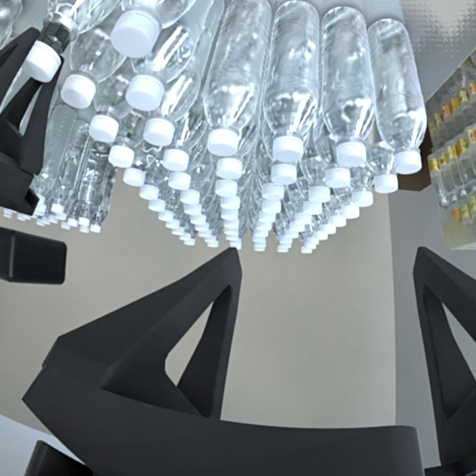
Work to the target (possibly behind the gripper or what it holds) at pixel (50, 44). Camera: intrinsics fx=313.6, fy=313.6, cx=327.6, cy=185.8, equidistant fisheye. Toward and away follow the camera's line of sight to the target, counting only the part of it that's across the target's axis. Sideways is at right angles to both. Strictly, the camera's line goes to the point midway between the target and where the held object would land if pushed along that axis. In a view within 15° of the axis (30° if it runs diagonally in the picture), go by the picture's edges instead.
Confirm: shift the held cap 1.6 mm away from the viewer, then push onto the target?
No. That move goes the wrong way. Swing the held cap's tail end 3 degrees to the right and 12 degrees toward the viewer, pivoting on its leading end. Shift the held cap 1.6 mm toward the viewer. Then push it straight on.

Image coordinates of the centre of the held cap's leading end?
[44, 53]

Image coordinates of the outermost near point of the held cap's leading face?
[48, 45]

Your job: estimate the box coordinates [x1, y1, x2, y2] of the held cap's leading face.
[28, 39, 61, 65]

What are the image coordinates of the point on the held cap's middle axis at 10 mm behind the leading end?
[37, 65]

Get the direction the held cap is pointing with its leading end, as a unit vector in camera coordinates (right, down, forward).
[0.19, -0.93, 0.30]

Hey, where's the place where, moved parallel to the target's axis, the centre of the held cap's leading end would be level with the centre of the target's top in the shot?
[49, 45]

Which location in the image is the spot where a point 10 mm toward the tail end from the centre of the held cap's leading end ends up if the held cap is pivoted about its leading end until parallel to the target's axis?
[38, 64]

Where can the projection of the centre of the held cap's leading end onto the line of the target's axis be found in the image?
[45, 52]

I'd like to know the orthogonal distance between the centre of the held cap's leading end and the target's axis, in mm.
1.6 mm
